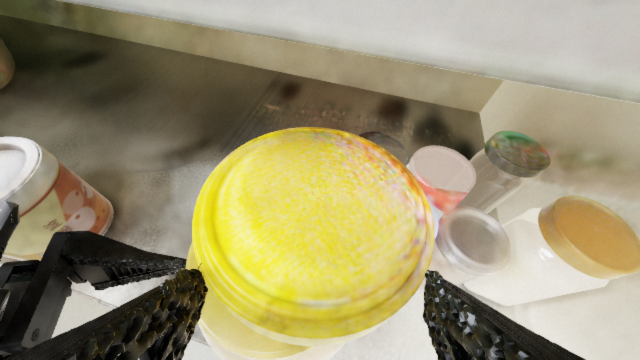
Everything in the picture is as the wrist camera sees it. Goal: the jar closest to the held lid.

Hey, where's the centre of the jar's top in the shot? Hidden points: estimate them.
(275, 247)
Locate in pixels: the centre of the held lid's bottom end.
(315, 217)
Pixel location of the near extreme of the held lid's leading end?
(342, 343)
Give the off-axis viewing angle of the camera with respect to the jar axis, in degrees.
21
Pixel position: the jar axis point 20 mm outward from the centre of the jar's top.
(270, 234)
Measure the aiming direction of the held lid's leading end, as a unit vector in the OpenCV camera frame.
[-0.07, 0.64, 0.77]
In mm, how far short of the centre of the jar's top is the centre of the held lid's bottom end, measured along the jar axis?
22.5 mm
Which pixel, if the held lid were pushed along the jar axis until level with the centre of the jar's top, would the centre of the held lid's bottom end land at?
(314, 232)
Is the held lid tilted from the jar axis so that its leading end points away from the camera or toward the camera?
toward
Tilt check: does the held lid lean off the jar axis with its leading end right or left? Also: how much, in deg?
3 degrees left
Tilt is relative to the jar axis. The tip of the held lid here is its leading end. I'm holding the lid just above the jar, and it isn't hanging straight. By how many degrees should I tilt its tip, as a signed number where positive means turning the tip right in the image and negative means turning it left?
3°
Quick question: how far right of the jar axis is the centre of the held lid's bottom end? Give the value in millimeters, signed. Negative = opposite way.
25.6
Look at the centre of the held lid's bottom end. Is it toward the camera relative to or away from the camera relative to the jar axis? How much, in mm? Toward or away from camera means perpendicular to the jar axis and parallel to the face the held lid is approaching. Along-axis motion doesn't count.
4.8 mm away
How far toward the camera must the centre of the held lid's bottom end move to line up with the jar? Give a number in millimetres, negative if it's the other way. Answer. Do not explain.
4.8
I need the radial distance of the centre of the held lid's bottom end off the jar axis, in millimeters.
26.0
